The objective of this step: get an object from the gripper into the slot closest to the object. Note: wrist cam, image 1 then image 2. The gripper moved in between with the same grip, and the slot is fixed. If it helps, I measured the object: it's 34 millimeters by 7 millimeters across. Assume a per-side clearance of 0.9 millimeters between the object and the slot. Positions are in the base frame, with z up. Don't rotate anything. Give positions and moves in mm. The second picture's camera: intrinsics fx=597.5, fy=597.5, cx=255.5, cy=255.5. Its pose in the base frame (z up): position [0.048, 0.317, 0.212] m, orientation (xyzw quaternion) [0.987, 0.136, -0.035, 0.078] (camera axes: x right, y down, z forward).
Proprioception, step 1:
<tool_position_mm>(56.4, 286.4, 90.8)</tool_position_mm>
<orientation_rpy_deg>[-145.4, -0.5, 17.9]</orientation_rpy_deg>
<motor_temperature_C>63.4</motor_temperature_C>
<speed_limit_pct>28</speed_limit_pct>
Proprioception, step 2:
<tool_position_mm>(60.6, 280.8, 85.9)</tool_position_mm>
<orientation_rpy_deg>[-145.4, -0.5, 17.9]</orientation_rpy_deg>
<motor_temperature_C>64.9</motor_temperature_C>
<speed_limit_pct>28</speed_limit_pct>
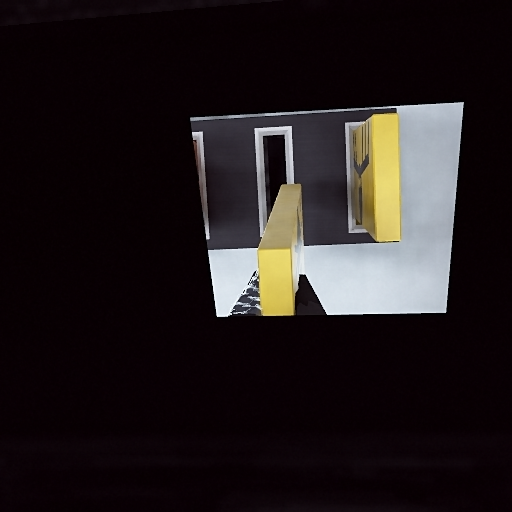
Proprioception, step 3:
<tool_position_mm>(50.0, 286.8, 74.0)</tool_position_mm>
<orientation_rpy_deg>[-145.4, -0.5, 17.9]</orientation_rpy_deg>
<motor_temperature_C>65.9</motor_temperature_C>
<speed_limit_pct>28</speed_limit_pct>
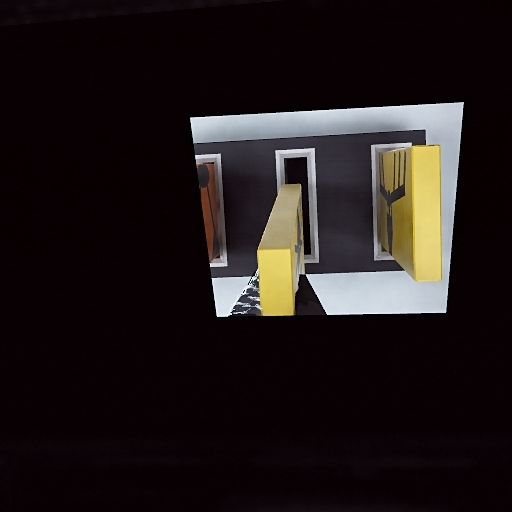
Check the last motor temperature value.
65.9 C
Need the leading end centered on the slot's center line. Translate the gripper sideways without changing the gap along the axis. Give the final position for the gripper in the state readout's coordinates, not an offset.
(49.1, 295.2, 74.0)
